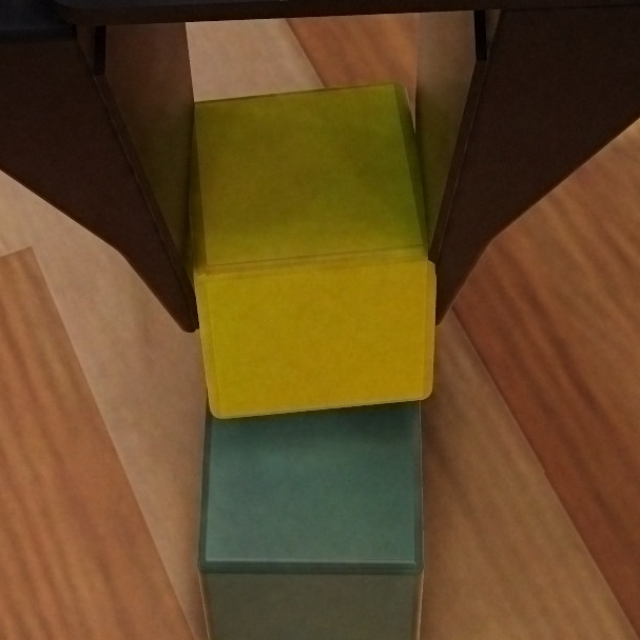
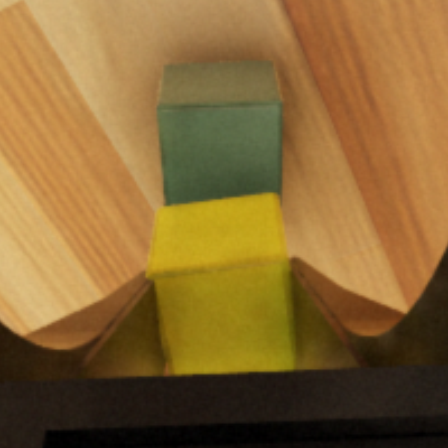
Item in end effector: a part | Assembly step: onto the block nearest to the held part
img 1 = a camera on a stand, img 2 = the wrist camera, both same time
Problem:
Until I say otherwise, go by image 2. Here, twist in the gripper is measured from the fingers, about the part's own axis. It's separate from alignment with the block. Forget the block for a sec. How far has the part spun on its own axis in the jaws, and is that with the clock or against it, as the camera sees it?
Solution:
5 degrees against the clock
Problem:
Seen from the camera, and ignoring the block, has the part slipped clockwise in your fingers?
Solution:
No
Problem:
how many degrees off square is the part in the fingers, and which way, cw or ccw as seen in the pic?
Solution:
5° ccw
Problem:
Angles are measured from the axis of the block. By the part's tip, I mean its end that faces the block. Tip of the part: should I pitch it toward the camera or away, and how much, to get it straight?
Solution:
Toward, 4°
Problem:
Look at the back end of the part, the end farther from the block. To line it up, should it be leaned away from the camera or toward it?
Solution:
Away
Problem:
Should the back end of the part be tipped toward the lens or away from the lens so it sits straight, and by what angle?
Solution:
Away from the lens, 4°
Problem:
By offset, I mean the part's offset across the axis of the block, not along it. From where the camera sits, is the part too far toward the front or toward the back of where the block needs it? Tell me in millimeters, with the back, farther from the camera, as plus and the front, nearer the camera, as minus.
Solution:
+1.6 mm
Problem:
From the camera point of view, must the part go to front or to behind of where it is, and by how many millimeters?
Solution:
To front, 1.6 mm
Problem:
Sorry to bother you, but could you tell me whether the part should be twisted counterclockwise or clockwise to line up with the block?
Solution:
Clockwise
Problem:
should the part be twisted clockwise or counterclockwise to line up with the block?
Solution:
clockwise
